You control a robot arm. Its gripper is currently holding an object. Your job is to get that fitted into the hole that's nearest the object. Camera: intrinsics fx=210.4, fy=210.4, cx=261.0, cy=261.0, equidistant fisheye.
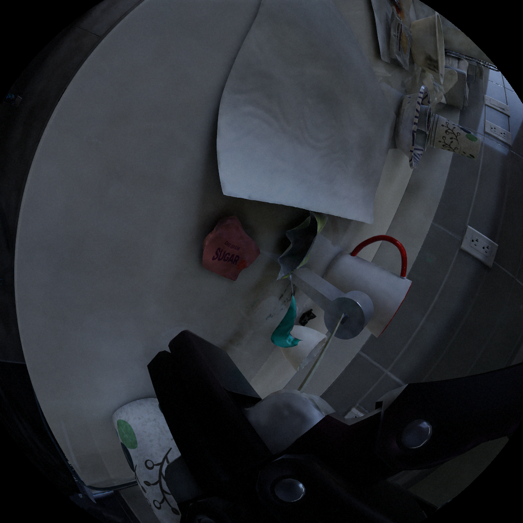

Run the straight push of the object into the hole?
Not yet. Tilt the object's tail end 12 degrees to the left, pivoting on its leading end. Move the object 3 mm toward the bottom of the picture. Then push it straight in.
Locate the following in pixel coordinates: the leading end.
(341, 315)
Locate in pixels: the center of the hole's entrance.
(343, 318)
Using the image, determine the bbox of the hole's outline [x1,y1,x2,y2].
[337, 312, 349, 325]
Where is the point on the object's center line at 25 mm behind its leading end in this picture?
(337, 325)
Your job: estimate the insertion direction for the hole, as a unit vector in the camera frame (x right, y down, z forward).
[0.65, -0.01, 0.76]
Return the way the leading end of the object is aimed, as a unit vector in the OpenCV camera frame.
[0.48, -0.03, 0.87]
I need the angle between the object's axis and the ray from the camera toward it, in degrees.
17
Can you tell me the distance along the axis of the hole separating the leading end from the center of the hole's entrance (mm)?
2
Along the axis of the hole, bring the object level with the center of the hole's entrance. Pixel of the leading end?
(342, 315)
